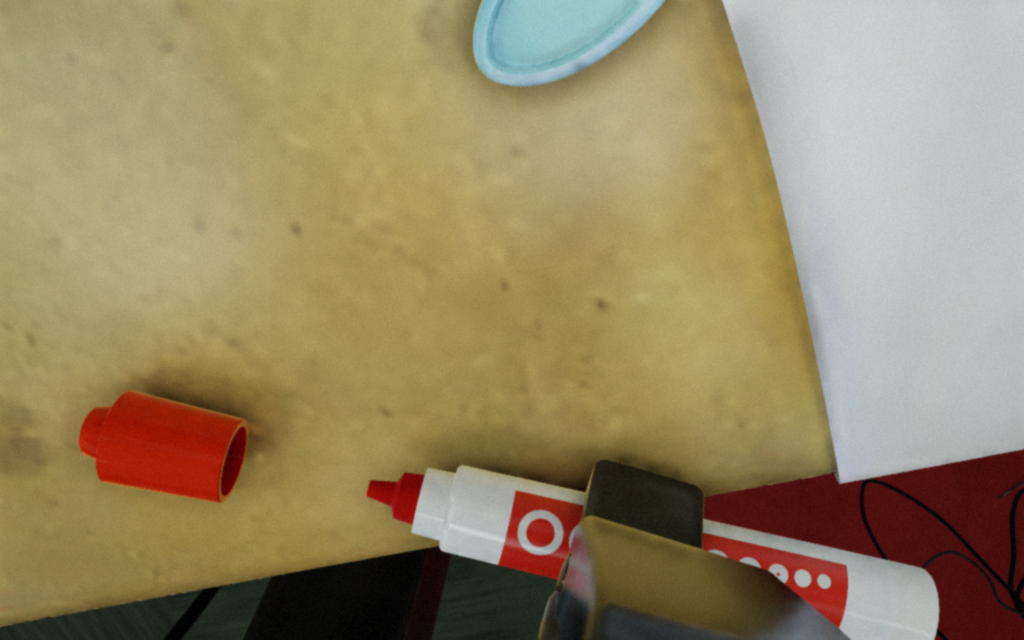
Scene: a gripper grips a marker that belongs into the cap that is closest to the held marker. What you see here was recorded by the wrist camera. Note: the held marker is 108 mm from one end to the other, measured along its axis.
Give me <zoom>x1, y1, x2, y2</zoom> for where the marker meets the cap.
<zoom>140, 230, 550, 640</zoom>
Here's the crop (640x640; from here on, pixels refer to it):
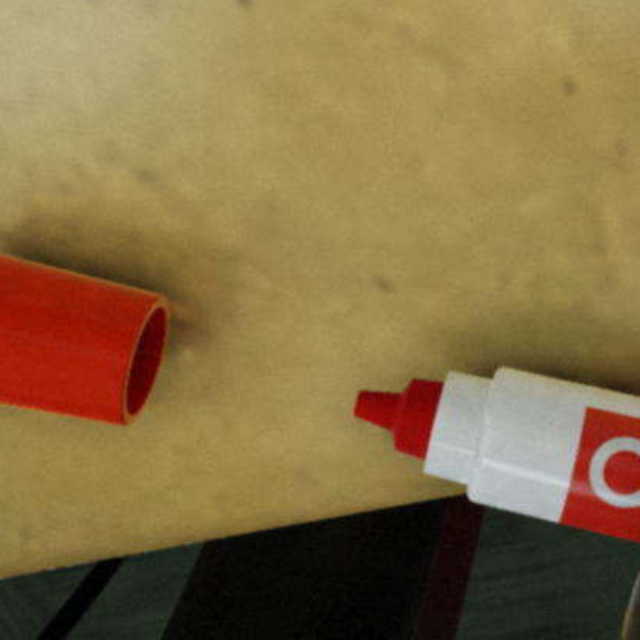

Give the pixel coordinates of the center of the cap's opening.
[146, 360]

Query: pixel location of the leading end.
[357, 403]

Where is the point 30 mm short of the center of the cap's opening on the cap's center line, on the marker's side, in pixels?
[384, 412]

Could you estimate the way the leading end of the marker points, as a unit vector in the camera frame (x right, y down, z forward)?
[-0.97, -0.23, -0.01]

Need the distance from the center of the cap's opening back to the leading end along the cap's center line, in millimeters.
27 mm

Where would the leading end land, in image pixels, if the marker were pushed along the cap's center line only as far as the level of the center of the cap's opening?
[143, 356]

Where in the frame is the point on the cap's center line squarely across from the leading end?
[358, 406]

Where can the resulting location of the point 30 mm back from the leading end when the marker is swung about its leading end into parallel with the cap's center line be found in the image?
[596, 455]

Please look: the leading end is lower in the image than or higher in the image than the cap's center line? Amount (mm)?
0 mm

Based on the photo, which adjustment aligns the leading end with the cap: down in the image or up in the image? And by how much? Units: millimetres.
0 mm

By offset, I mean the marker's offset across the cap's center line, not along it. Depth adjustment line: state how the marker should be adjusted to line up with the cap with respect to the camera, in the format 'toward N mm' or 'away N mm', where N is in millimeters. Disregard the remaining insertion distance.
away 2 mm

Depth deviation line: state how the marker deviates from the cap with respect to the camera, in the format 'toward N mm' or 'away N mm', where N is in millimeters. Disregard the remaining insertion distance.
toward 2 mm
